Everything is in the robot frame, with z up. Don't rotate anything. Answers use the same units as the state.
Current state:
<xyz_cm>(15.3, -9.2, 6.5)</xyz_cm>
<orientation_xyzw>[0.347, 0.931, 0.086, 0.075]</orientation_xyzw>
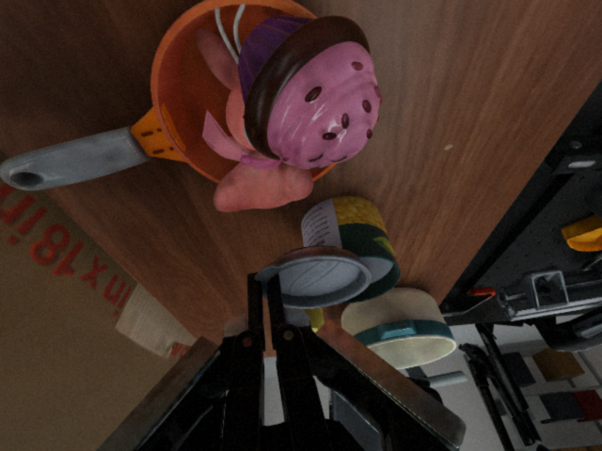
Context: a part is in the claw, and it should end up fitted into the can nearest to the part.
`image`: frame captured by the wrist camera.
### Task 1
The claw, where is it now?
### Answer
(15.3, -9.2, 6.5)
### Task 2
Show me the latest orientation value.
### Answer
[0.347, 0.931, 0.086, 0.075]
